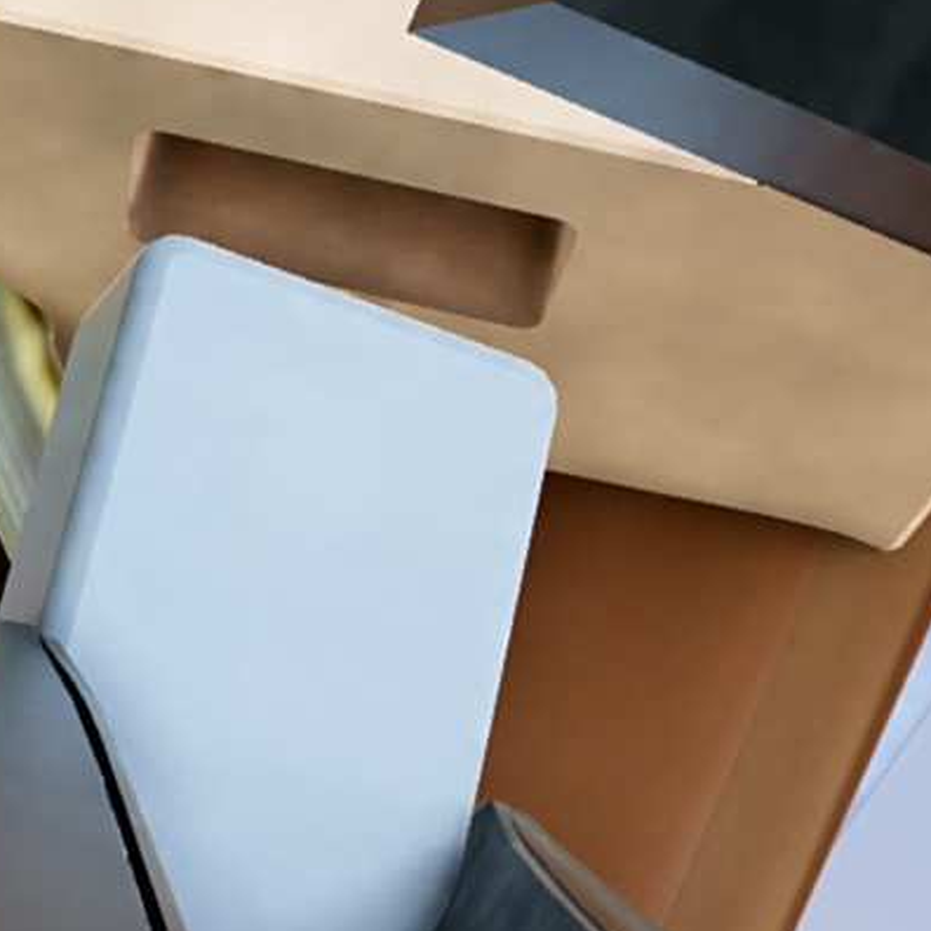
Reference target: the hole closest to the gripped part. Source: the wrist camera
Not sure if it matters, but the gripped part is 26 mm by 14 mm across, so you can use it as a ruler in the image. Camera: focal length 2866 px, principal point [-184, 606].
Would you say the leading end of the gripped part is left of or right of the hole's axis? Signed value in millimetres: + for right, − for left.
0
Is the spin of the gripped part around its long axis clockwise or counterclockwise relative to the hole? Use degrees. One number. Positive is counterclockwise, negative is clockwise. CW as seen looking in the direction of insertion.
-16
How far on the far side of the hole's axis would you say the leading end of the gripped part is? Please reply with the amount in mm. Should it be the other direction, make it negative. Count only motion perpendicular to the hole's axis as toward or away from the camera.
-5
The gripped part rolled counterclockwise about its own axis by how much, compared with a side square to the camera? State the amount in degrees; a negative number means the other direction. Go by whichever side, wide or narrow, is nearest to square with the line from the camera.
-17
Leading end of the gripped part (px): [318, 335]
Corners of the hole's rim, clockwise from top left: [135, 125], [583, 224], [537, 333], [124, 239]
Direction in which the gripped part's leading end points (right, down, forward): [0.27, -0.91, 0.32]
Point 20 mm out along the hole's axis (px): [269, 525]
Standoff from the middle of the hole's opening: 9 mm
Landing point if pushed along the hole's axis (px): [353, 196]
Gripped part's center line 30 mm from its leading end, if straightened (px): [200, 811]
